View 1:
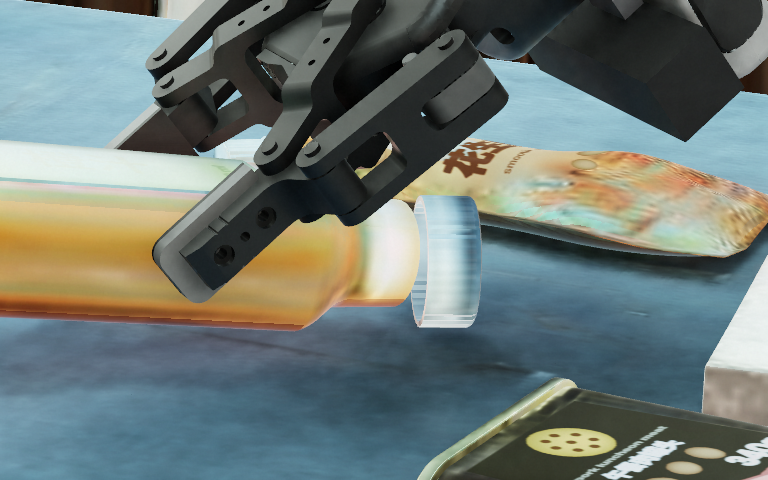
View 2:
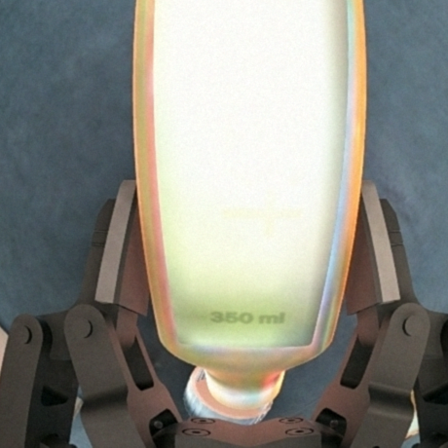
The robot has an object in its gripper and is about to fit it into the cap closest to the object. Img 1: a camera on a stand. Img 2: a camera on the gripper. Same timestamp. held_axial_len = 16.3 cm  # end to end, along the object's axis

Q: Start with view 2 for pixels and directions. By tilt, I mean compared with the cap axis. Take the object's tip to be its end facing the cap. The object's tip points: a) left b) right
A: b
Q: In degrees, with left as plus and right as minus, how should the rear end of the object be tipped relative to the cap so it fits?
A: -15°
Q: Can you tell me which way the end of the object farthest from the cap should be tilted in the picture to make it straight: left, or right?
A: Right
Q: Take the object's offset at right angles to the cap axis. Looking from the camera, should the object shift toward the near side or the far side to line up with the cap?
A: Far side
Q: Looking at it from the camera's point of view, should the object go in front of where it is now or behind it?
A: behind
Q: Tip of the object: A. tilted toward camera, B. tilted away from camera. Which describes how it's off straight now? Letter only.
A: B
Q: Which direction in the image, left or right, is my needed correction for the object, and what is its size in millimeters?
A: Left, 3.1 mm
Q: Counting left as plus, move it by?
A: 3.1 mm
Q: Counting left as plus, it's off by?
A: -3.1 mm
